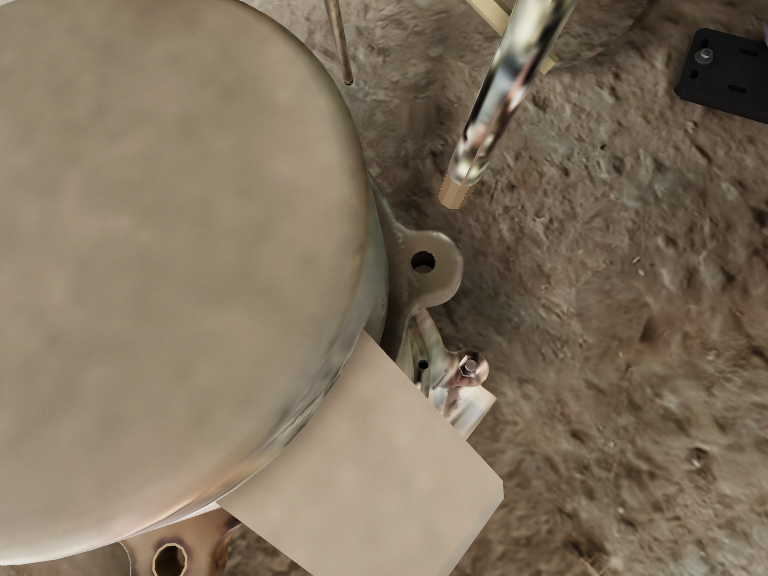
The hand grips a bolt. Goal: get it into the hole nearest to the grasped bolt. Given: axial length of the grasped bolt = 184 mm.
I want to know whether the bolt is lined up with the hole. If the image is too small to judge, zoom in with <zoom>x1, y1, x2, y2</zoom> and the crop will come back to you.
<zoom>360, 40, 680, 360</zoom>
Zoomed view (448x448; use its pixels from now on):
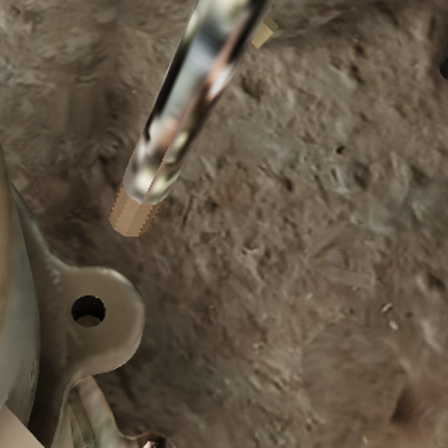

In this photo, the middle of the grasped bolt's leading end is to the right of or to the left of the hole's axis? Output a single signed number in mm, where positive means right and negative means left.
4.8

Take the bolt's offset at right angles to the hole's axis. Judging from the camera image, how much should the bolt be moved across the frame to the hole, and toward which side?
4.8 mm toward the left

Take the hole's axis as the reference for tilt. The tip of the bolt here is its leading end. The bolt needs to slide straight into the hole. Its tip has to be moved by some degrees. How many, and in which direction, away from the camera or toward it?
3.1 degrees, away from the camera.

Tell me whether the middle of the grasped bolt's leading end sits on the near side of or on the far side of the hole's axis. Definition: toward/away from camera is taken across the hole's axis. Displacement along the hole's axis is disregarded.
Near side

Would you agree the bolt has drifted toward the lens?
Yes
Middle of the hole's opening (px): [88, 311]
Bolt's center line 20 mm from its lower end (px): [182, 108]
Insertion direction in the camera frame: [0.07, 0.30, 0.95]
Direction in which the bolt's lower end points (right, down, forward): [-0.11, 0.33, 0.94]
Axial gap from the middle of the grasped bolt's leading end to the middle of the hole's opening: 34.9 mm
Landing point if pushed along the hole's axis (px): [115, 318]
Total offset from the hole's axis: 4.9 mm
